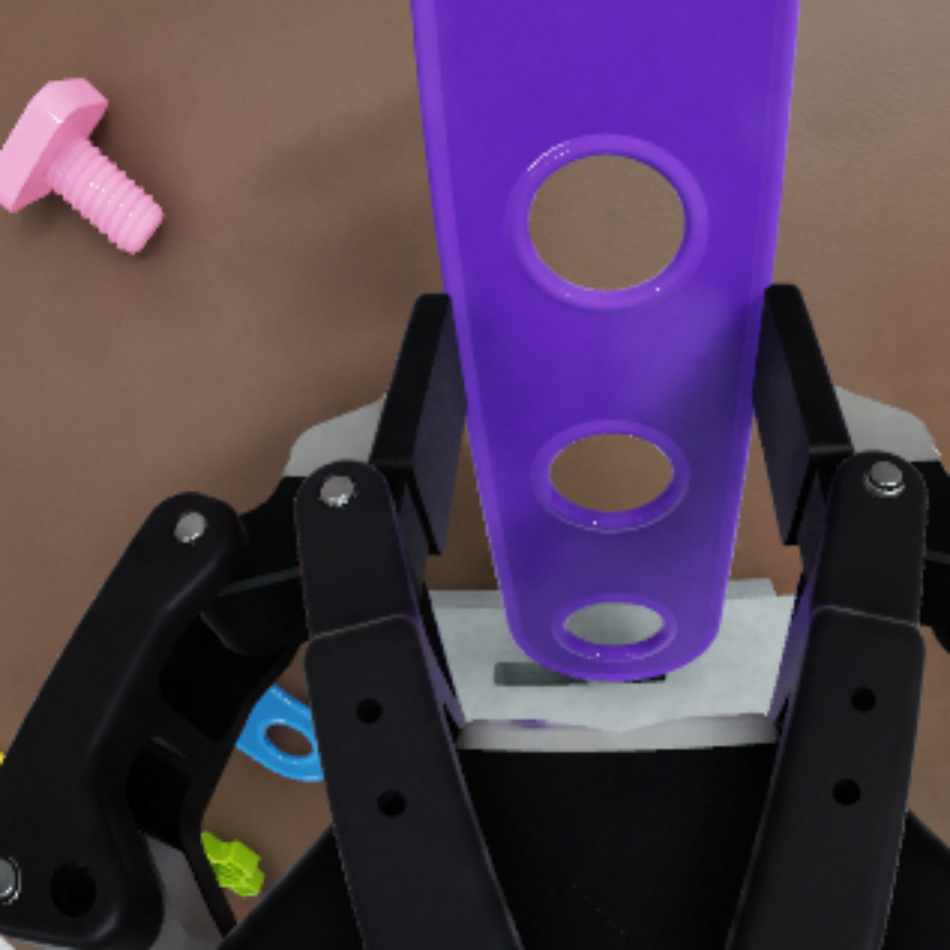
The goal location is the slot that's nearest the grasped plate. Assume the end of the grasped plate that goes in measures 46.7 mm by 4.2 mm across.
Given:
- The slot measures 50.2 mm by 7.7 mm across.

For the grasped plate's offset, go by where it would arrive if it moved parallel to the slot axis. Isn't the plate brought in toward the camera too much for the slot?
Yes

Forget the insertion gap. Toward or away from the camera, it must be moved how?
Away from the camera

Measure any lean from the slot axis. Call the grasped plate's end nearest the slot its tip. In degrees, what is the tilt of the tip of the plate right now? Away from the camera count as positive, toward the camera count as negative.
-4°

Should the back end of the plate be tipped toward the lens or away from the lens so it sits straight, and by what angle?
Toward the lens, 4°

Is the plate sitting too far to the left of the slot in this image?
No

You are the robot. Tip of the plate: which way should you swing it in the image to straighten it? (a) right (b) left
a
